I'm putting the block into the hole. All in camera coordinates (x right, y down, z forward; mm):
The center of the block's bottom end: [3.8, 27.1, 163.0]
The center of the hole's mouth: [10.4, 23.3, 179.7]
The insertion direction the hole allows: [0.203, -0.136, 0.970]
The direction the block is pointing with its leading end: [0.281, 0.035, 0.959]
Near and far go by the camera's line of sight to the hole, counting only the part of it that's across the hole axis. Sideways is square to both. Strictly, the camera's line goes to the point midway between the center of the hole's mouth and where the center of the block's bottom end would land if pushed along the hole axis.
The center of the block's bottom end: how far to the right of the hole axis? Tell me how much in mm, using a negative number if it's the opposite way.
-2
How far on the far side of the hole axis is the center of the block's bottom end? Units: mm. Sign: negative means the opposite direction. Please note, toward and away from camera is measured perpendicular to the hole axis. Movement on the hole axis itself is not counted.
3
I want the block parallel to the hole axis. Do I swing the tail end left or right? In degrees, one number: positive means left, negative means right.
-9
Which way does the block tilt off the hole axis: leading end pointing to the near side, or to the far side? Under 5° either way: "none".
far side
